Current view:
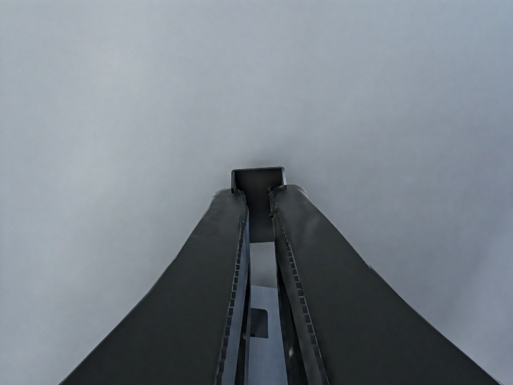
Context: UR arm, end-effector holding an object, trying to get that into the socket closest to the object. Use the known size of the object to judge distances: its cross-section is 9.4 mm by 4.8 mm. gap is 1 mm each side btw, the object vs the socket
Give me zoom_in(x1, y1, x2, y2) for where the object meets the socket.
zoom_in(160, 130, 410, 380)
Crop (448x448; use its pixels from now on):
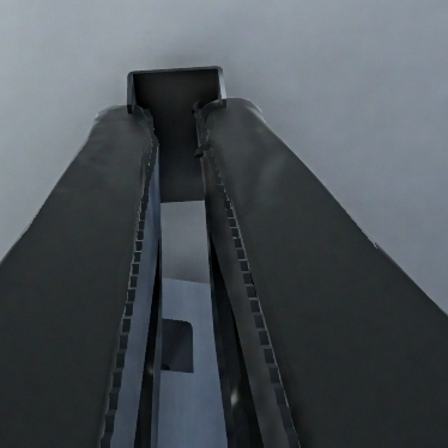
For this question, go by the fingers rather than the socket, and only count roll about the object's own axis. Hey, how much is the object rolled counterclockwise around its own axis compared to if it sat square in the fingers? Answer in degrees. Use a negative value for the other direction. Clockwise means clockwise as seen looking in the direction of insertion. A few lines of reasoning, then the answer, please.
Across its leading end, its midline runs from [145, 217] to [223, 212]
Square in the fingers, that would run from [145, 217] to [223, 212]
So it's rolled about 0°
=> 0
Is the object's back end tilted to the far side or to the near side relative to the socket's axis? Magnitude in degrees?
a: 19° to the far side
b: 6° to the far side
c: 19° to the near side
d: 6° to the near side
d
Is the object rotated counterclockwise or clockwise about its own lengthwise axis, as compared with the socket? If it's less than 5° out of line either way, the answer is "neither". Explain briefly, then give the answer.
Across its leading end, its midline runs from [145, 217] to [223, 212]
Matched to the socket, that would run from [145, 216] to [224, 213]
So it's rolled about 2° counterclockwise
=> neither
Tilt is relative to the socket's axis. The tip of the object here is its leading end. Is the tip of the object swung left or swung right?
It's swung right.
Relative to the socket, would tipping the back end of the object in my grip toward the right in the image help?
Yes
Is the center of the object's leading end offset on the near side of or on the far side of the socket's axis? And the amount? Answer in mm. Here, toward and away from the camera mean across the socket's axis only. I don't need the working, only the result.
9.1 mm to the far side
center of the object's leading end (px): [184, 215]
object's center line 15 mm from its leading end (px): [178, 127]
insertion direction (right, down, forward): [-0.23, 0.70, 0.67]
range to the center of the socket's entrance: 8.5 cm
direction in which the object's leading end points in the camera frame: [0.05, 0.71, 0.70]
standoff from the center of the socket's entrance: 14.1 mm
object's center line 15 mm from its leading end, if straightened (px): [219, 129]
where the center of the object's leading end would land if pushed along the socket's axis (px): [159, 277]
